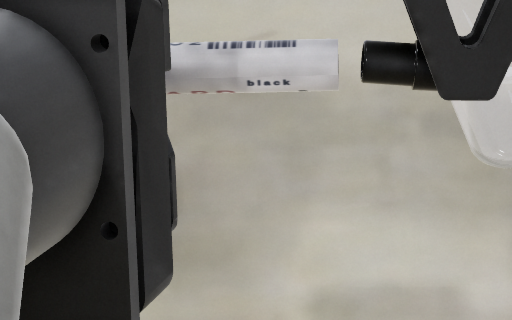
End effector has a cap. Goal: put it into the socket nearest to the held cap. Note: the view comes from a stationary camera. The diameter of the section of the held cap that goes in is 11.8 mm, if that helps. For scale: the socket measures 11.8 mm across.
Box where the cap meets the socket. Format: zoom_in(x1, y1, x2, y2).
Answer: zoom_in(330, 0, 450, 120)
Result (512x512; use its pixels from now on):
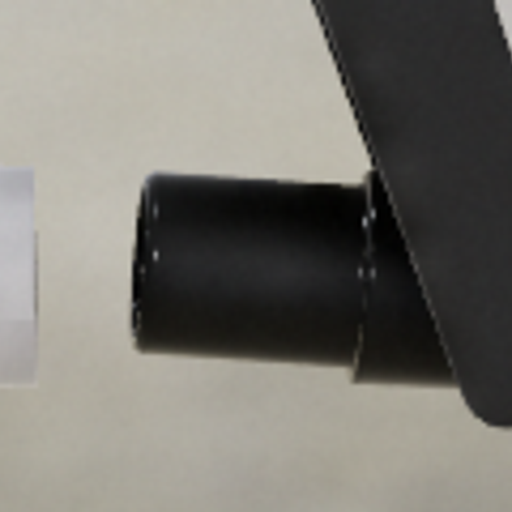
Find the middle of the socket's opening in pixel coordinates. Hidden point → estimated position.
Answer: (36, 275)
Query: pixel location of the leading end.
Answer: (138, 262)
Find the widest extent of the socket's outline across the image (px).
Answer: 191 px
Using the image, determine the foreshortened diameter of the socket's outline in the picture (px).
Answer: 3 px
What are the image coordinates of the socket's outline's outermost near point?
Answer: (35, 276)
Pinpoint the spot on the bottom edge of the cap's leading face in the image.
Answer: (131, 354)
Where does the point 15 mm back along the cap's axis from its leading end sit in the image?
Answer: (371, 278)
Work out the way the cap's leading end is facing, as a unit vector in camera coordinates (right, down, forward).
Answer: [-1.00, -0.07, 0.00]
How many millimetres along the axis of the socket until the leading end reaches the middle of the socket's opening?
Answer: 6.5 mm
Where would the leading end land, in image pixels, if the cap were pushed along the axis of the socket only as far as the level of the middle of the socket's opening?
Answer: (36, 264)
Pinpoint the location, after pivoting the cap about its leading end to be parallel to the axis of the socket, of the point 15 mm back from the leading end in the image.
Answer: (373, 256)
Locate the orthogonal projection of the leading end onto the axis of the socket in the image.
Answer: (138, 273)
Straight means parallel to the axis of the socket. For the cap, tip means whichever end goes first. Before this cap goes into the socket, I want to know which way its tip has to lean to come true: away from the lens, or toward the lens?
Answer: Away from the lens
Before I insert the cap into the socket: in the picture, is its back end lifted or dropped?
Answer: Dropped
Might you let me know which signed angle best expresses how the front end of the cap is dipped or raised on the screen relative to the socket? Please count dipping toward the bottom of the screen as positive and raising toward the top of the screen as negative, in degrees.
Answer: -5°
